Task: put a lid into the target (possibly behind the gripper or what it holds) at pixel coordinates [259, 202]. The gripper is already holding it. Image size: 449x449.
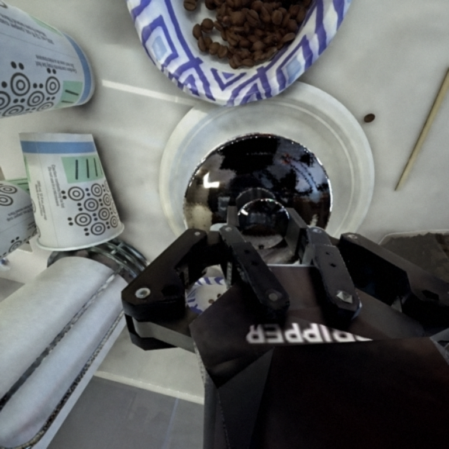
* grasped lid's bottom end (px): x=254, y=208
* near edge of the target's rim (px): x=261, y=96
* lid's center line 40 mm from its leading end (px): x=262, y=225
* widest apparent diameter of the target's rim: 186 px
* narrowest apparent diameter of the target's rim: 170 px
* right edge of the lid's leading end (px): x=323, y=204
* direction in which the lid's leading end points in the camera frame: [-0.01, -0.41, 0.91]
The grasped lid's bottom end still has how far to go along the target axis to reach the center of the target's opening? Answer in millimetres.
Can't tell exactly from this far: roughly 24 to 47 mm. A closer look would help.
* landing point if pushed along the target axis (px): x=255, y=194
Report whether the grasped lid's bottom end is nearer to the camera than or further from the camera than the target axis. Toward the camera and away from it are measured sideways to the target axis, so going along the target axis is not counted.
nearer
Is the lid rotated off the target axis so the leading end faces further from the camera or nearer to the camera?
further
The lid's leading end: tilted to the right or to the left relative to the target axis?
left
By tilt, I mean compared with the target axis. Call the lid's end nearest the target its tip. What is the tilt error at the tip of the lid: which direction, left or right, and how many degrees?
Left, 9.2°
